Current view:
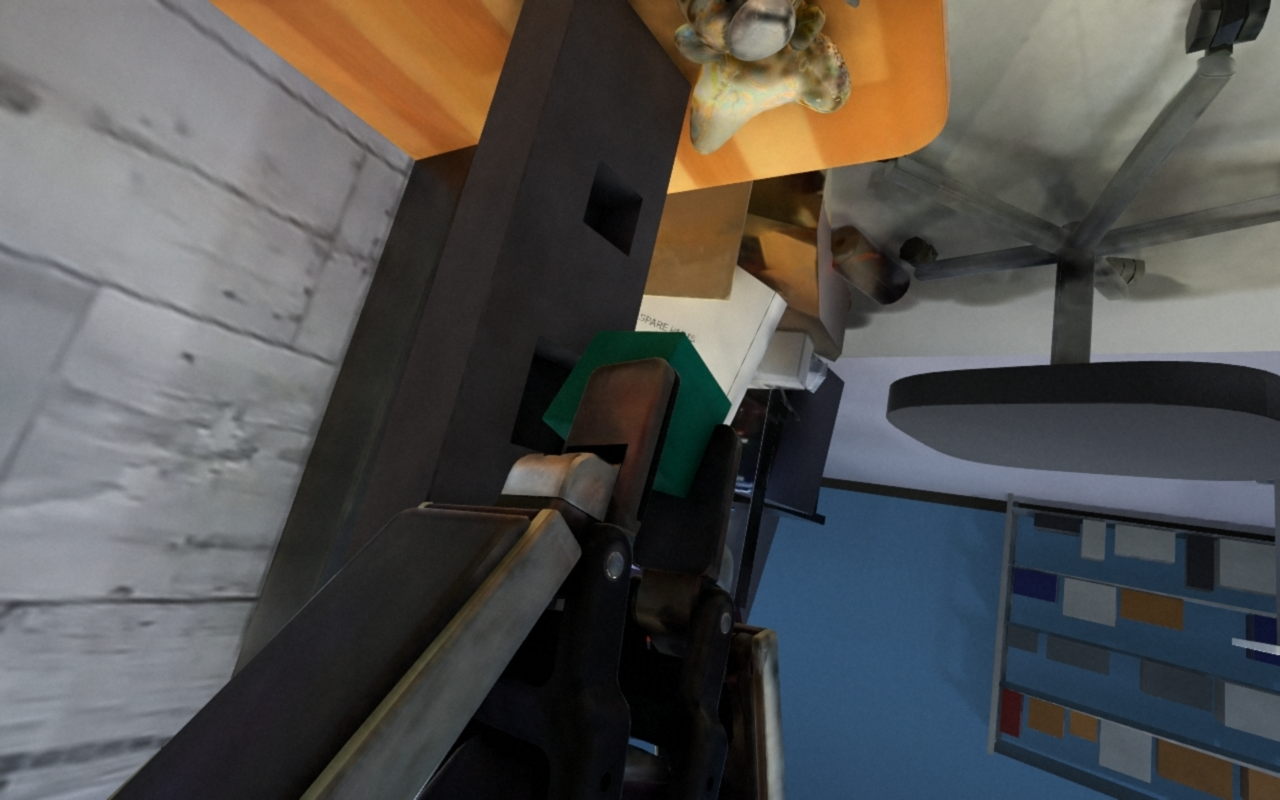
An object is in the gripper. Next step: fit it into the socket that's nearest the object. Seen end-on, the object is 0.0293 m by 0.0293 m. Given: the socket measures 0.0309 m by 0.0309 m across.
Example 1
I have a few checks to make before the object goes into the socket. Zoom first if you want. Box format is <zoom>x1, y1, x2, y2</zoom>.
<zoom>460, 240, 740, 520</zoom>
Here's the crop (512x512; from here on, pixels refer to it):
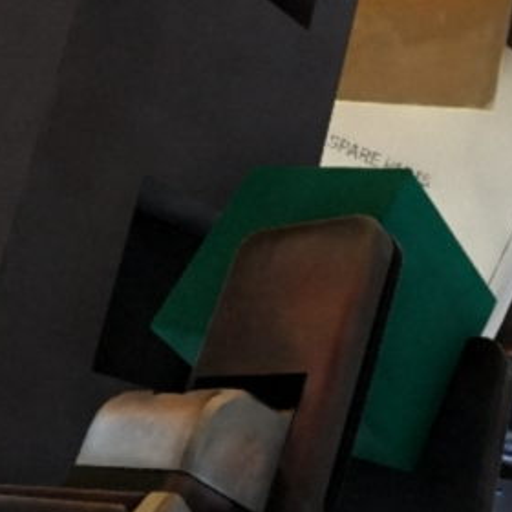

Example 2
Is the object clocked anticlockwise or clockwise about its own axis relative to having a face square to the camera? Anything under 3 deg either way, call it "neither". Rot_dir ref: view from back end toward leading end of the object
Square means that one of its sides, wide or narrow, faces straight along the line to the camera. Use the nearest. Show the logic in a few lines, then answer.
Across its leading end, its midline runs from (208, 384) to (302, 226)
Square to the camera, that would run from (243, 399) to (272, 206)
So it's rolled about 30° clockwise
Answer: Clockwise

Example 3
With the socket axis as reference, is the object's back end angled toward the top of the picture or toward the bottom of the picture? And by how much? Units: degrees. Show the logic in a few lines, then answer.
Leading end at (257, 302)
20 mm back along its center line: (359, 317)
If it were straight, that would be at (361, 307)
The difference has a component of 9.8 px toward the bottom of the picture
At about 7.31 px/mm, that's 9.8 / 7.31 = 1.3 mm
Its back end leans asin(1.3 / 20) = 4° that way, so its leading end points toward the top of the picture
Answer: Down, 4 deg

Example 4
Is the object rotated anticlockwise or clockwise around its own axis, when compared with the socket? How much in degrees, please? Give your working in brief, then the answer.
Across its leading end, its midline runs from (208, 384) to (302, 226)
Matched to the socket, that would run from (230, 396) to (284, 210)
So it's rolled about 19° clockwise
Answer: Clockwise, 19 deg

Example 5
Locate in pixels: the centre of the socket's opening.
(192, 299)

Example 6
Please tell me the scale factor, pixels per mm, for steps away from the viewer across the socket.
4.7

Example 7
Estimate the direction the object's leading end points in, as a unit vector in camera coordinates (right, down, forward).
[-0.74, -0.10, 0.66]

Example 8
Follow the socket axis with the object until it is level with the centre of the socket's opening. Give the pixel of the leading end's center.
(191, 298)
